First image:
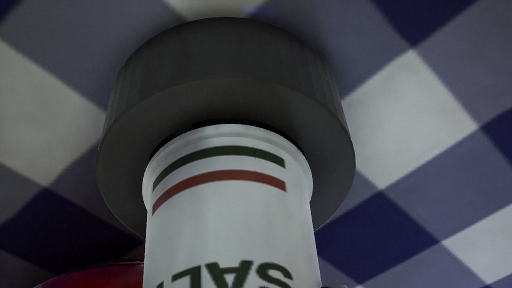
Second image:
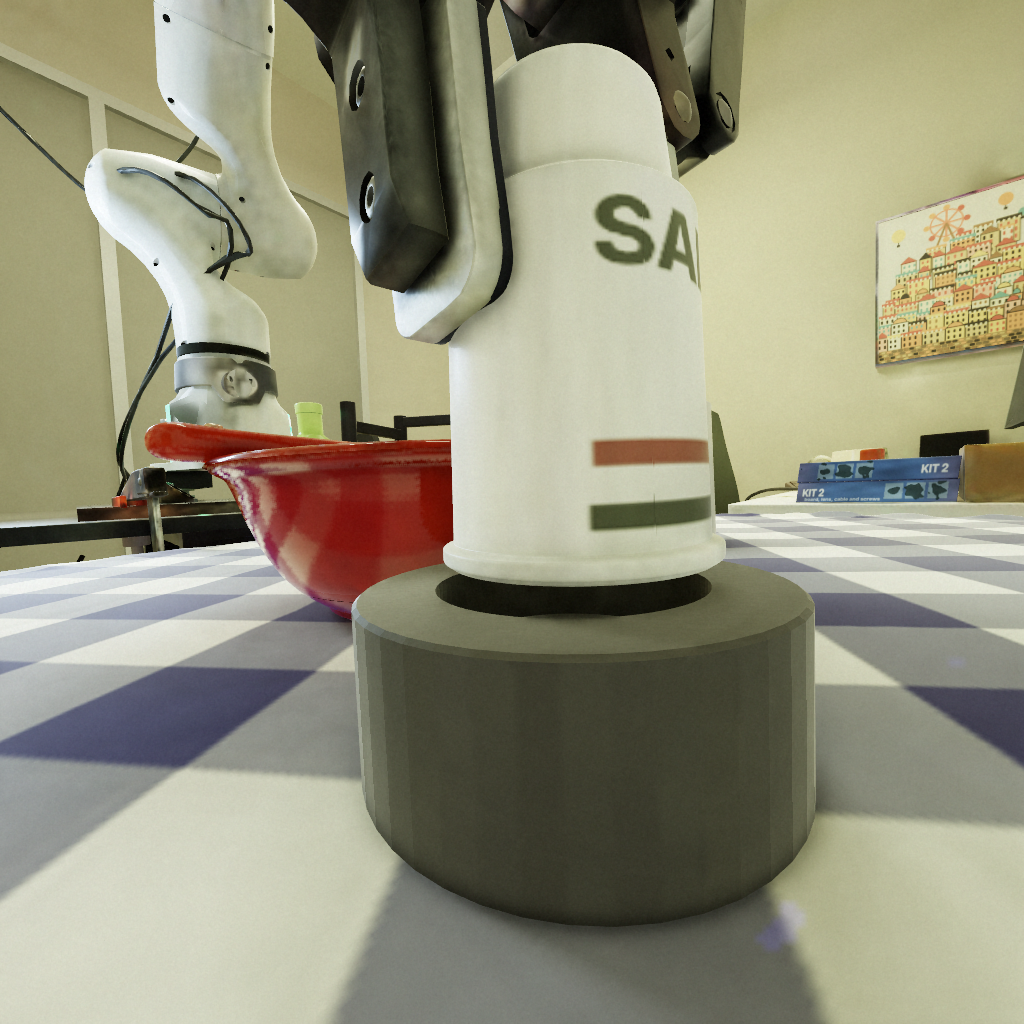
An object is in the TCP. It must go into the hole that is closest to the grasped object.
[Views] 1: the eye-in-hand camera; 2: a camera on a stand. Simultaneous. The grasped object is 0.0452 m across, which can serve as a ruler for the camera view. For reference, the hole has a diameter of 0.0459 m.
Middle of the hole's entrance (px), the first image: (227, 181)
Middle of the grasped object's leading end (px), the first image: (228, 185)
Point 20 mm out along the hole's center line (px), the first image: (229, 238)
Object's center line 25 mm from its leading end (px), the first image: (231, 261)
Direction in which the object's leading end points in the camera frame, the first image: [-0.07, -0.66, 0.75]
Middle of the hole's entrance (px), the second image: (568, 580)
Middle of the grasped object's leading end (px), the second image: (578, 557)
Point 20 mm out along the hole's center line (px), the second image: (564, 465)
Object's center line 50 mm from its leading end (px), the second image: (568, 252)
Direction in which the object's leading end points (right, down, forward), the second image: [0.04, 1.00, 0.07]
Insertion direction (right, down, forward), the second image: [0.04, 1.00, 0.06]
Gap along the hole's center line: 4 mm
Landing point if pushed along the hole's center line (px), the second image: (579, 582)
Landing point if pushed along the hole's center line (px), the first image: (227, 174)

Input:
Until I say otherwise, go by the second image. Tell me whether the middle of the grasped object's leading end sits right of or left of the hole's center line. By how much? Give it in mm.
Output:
Right, 2 mm

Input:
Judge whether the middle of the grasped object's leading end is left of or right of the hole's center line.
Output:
Right

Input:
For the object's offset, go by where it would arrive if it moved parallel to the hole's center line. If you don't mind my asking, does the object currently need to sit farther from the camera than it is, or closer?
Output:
farther

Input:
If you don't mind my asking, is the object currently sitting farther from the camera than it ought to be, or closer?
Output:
closer

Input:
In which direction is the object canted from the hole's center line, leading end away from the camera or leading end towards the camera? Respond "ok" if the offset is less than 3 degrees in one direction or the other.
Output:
ok

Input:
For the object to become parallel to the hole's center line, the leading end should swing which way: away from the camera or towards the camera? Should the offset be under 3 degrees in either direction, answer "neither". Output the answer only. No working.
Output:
neither

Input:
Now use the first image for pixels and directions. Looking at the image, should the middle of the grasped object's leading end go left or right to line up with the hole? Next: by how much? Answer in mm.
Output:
0 mm
